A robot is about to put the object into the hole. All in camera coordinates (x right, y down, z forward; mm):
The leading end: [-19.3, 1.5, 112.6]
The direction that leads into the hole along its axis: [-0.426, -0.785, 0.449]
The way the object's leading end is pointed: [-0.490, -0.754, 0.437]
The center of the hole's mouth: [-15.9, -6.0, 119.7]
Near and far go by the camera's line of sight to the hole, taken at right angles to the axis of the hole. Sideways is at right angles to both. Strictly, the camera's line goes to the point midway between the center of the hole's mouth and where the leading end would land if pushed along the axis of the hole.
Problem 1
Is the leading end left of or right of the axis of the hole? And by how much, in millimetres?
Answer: 7 mm left
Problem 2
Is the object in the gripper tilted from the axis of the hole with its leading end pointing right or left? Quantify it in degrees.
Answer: 4 degrees left
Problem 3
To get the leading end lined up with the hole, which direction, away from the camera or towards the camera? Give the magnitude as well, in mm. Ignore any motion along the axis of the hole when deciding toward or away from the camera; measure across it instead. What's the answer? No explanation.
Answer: 3 mm away
